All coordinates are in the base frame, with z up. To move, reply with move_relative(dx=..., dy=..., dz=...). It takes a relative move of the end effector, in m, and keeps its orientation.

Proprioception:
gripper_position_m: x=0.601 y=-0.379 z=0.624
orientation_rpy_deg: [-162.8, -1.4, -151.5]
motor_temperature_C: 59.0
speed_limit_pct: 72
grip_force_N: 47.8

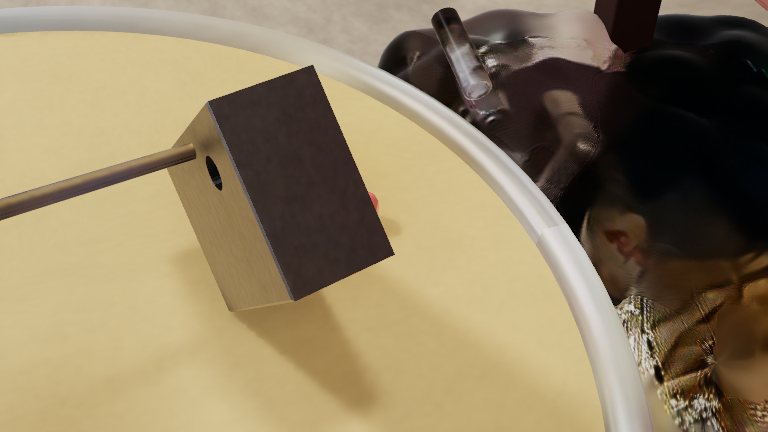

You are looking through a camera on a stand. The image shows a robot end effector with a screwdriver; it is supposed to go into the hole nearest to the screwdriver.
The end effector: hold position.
move_relative(dx=0.000, dy=0.000, dz=0.000)

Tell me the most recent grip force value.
47.8 N
